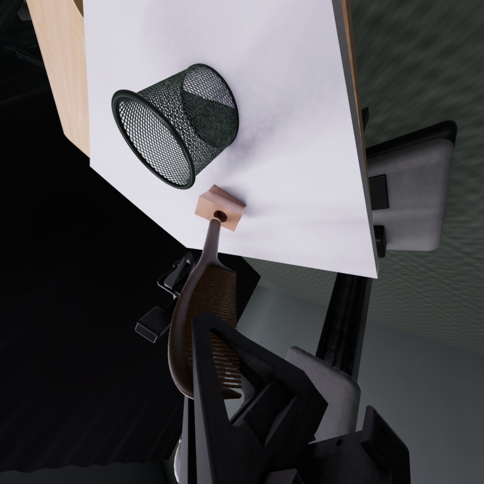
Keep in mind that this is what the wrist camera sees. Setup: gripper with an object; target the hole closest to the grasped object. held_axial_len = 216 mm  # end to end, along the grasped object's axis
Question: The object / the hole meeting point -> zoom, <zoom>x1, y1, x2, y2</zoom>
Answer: <zoom>150, 180, 250, 280</zoom>
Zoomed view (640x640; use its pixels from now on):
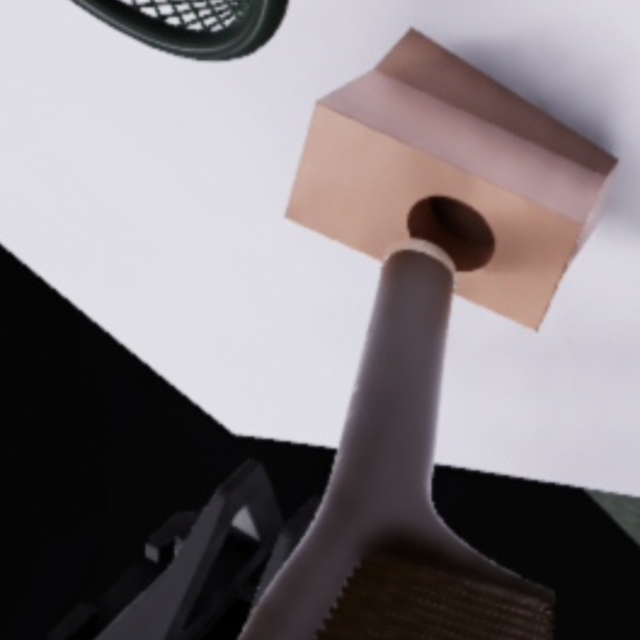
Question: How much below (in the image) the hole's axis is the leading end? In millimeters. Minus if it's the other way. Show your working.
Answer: Leading end at (421, 261), hole at (451, 234)
Gap along the axis ≈ 13.4 mm
Pushed straight in, it lands at (435, 244)
Its miss has a component of 10.4 px down in the image
Scale that way ≈ 3.51 px/mm
Offset = 10.4 / 3.51 = 3.0 mm
Answer: 3.0
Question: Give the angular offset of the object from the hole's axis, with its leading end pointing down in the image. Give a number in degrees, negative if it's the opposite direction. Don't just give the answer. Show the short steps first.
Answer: Leading end at (421, 261)
50 mm back along its center line: (402, 360)
If it were straight, that would be at (355, 342)
The difference has a component of 17.2 px down in the image
At about 4.14 px/mm, that's 17.2 / 4.14 = 4.2 mm
Its tail end leans asin(4.2 / 50) = 5° that way, so its leading end points up in the image
Answer: -5
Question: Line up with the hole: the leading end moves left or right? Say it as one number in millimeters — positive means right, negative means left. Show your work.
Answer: Leading end at (421, 261), hole at (451, 234)
Gap along the axis ≈ 13.4 mm
Pushed straight in, it lands at (435, 244)
Its miss has a component of 16.3 px left
Scale that way ≈ 3.57 px/mm
Offset = 16.3 / 3.57 = 4.6 mm
Answer: 4.6
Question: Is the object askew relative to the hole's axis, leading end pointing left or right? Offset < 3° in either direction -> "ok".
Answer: left
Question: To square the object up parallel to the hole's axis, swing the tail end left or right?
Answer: left
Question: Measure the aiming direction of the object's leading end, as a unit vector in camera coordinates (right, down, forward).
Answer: [-0.06, -0.55, 0.84]
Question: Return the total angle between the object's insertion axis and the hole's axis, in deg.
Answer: 13
